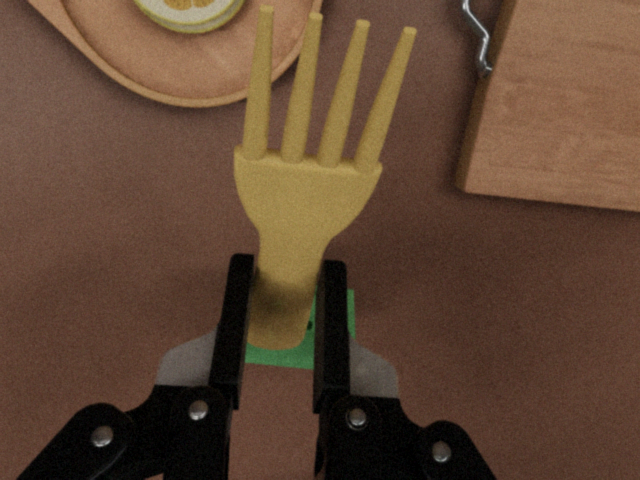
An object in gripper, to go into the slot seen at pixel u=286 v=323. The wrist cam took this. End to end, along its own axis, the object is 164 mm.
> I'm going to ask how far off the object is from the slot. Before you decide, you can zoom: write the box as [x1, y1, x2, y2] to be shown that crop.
[190, 200, 400, 410]
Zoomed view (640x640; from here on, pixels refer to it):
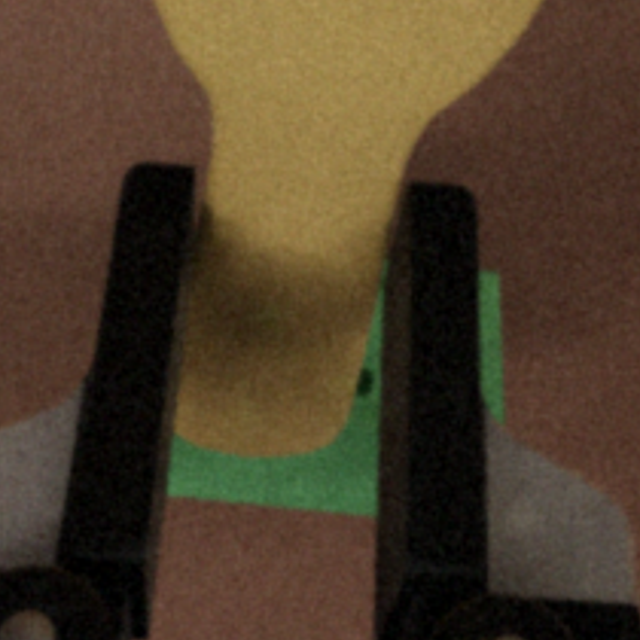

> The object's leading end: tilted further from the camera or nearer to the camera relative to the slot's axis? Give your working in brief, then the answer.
If it were straight, the object would be seen about 26° from end-on
It's seen about 15° from end-on
Its rear end leans 26 - 15 = 11° nearer to the camera, so its leading end points further from the camera
Final answer: further

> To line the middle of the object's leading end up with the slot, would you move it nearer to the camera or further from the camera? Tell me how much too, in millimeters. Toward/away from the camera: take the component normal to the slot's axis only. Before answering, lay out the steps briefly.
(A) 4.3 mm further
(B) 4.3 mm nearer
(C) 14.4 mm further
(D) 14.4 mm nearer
Leading end at (250, 445), slot at (292, 375)
Gap along the axis ≈ 2.2 mm
Pushed straight in, it lands at (248, 452)
Its miss has a component of 87.5 px nearer to the camera
Scale that way ≈ 6.07 px/mm
Offset = 87.5 / 6.07 = 14.4 mm
Final answer: C

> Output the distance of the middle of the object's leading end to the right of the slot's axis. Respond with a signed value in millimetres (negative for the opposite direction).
-2.6

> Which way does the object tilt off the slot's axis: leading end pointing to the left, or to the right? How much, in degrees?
right, 1°
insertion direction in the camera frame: [-0.22, 0.61, 0.76]
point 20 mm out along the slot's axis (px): (315, 308)
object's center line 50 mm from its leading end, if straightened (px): (310, 262)
